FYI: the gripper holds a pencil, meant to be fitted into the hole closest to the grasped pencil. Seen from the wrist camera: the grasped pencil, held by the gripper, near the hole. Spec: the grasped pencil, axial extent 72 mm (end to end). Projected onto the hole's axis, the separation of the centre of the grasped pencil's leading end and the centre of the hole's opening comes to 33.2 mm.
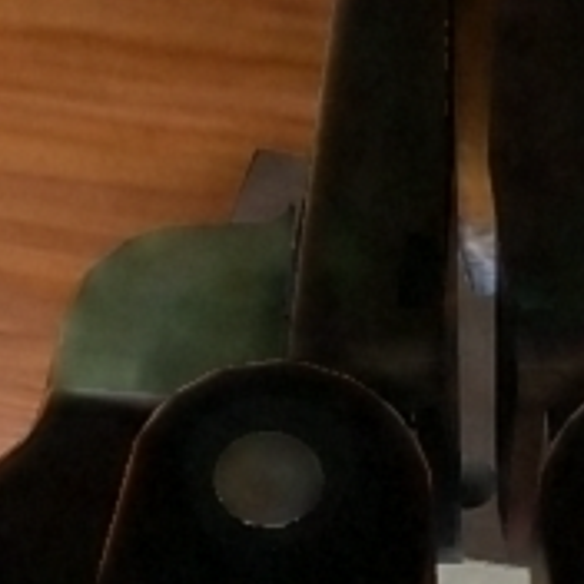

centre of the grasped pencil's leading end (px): (485, 278)
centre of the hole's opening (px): (463, 481)
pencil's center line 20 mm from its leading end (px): (482, 138)
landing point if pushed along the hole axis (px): (465, 453)
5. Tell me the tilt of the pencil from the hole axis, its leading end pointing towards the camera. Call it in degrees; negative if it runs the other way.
-4.0
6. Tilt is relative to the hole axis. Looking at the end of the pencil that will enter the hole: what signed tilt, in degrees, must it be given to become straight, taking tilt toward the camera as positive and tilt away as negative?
4.0°
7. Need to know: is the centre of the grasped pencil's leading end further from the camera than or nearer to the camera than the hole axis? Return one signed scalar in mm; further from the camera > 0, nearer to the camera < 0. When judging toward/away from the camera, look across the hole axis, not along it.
+3
